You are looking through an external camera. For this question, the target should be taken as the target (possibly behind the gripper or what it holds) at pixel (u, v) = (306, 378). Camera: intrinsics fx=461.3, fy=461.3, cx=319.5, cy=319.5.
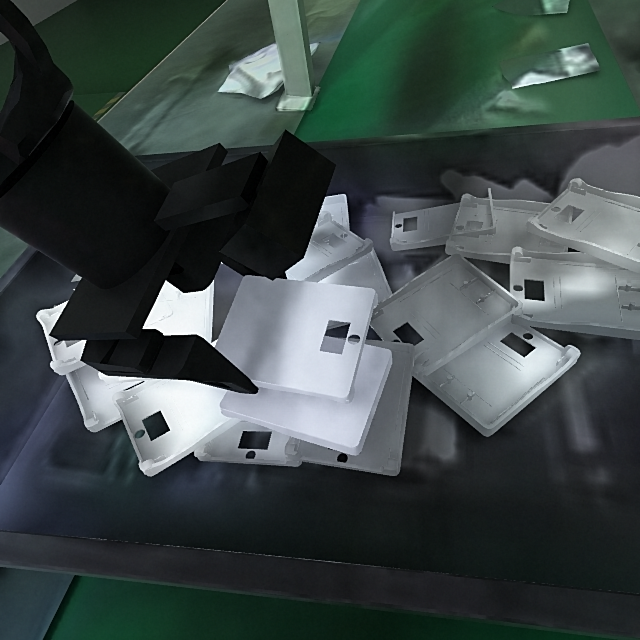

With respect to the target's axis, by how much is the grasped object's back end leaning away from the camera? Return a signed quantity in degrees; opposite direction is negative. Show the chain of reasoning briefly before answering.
Leading end at (295, 337)
10 mm back along its center line: (290, 329)
If it were straight, that would be at (292, 326)
The difference has a component of 2.2 px nearer to the camera
At about 1.29 px/mm, that's 2.2 / 1.29 = 1.7 mm
Its back end leans asin(1.7 / 10) = 10° that way, so its leading end points further from the camera
So: -10
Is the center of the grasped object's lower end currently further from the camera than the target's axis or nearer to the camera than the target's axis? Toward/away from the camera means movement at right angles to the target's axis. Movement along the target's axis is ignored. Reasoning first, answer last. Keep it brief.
Leading end at (295, 337), target at (306, 378)
Gap along the axis ≈ 17.4 mm
Pushed straight on, it lands at (300, 355)
Its miss has a component of 23.4 px further from the camera
Scale that way ≈ 1.32 px/mm
Offset = 23.4 / 1.32 = 17.7 mm
So: Further
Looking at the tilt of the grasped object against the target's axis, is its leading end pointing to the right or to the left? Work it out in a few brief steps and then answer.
Leading end at (295, 337)
10 mm back along its center line: (290, 329)
If it were straight, that would be at (292, 326)
The difference has a component of 2.6 px to the left
At about 1.75 px/mm, that's 2.6 / 1.75 = 1.5 mm
Its back end leans asin(1.5 / 10) = 9° that way, so its leading end points to the right
So: Right
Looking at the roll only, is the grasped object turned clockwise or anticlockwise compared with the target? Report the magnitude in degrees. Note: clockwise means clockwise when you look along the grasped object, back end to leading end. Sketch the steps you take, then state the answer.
Across its leading end, its midline runs from (277, 390) to (311, 289)
Matched to the target, that would run from (274, 390) to (314, 289)
So it's rolled about 3° anticlockwise
So: 3 degrees anticlockwise
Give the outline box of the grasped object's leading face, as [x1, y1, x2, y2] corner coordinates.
[211, 282, 379, 405]
